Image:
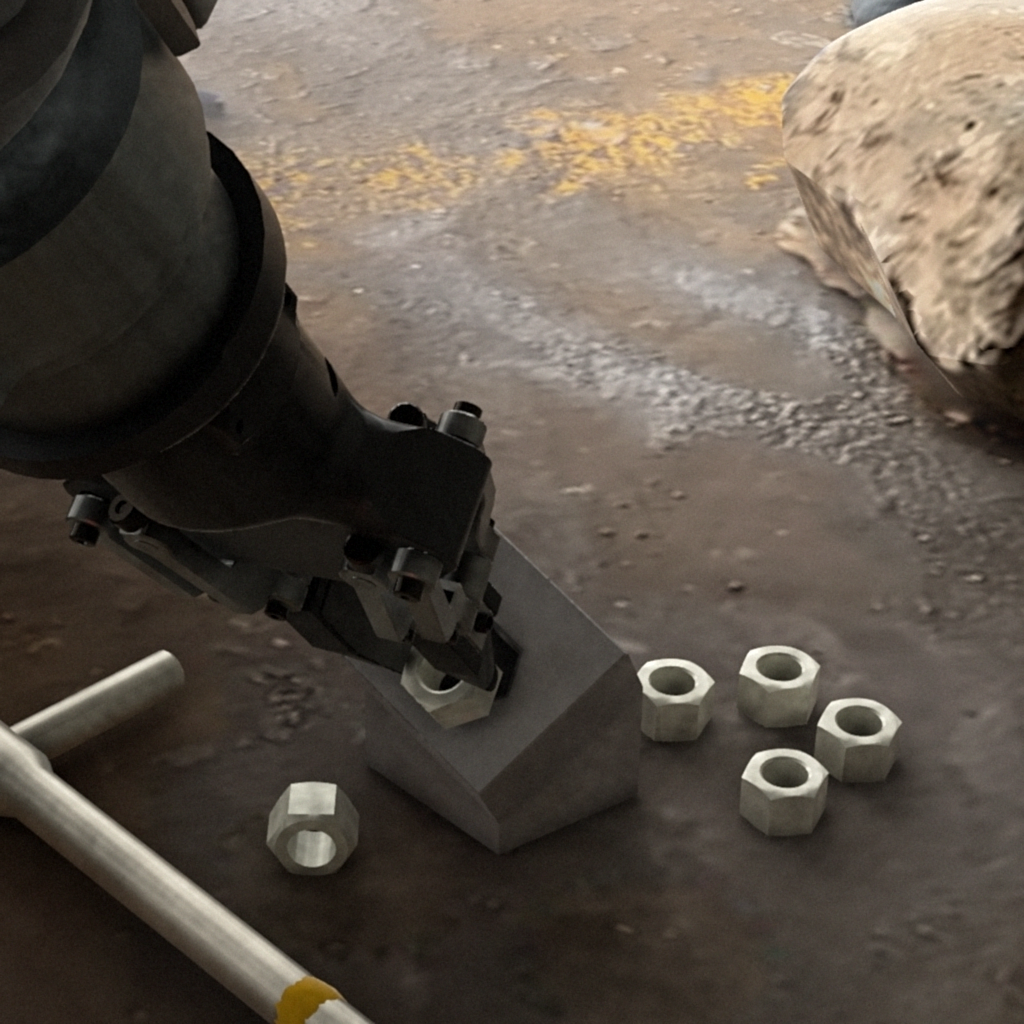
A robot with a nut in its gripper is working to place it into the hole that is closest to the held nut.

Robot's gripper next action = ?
Swing the nut's rear end 7.1° to the right and 3.2° toward the bottom of the picture, pivoting on its leading end. Shift the nut 2 mm to the right and 8 mm toward the top of the picture. Then slide it straight in.

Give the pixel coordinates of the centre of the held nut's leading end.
(461, 688)

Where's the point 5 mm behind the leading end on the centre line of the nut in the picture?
(454, 681)

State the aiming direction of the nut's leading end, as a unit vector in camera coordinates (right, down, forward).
[0.31, 0.42, 0.85]

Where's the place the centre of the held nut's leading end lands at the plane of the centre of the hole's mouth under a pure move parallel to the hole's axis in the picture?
(466, 696)

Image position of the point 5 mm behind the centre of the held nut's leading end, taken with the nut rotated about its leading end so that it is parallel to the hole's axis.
(457, 682)

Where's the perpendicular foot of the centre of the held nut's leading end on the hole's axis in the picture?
(470, 655)
